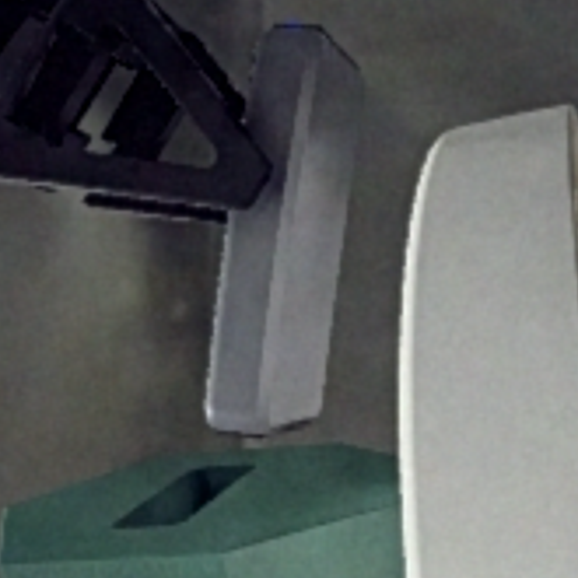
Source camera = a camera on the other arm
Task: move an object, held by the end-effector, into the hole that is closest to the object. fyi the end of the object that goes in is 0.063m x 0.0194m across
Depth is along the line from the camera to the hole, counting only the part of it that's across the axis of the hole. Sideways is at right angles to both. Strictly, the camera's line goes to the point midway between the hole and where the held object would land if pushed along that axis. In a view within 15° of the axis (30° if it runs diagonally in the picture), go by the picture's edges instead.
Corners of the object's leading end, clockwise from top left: (211, 433), (268, 421), (312, 426), (261, 440)
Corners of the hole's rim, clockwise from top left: (104, 529), (192, 468), (259, 463), (181, 525)
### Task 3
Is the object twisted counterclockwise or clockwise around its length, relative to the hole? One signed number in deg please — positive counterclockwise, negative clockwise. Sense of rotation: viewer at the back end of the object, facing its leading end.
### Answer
+1
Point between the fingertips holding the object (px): (285, 203)
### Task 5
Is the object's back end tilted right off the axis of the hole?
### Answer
Yes
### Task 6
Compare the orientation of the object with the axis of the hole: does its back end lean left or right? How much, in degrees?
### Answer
Right, 13°
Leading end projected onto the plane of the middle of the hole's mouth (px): (271, 482)
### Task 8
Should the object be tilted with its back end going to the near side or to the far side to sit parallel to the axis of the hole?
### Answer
Near side
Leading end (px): (265, 429)
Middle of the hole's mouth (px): (187, 493)
